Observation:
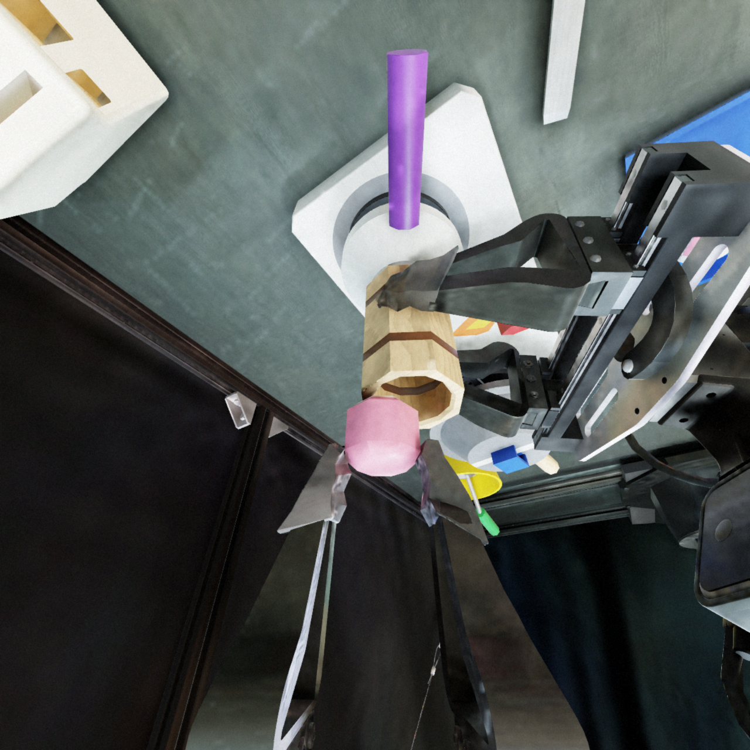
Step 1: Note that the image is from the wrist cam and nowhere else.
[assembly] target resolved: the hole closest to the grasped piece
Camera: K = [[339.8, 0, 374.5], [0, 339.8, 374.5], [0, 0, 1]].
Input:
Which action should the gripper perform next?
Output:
Tilt the grasped piece's tail end 6° closer to the camera, pivoting on its leading end. Shift the grasped piece 12.3 mm right and 6.9 mm farther from the camera. Then guide it straight in.
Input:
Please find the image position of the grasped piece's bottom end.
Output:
(382, 407)
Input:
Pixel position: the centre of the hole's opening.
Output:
(411, 403)
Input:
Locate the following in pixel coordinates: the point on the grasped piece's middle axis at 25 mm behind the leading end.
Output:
(382, 467)
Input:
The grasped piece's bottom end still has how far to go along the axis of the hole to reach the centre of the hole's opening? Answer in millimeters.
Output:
6.3 mm
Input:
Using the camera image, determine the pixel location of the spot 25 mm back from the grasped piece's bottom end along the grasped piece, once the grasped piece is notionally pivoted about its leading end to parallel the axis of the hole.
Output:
(382, 465)
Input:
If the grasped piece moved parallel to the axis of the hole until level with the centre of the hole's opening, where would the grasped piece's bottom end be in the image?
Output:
(382, 394)
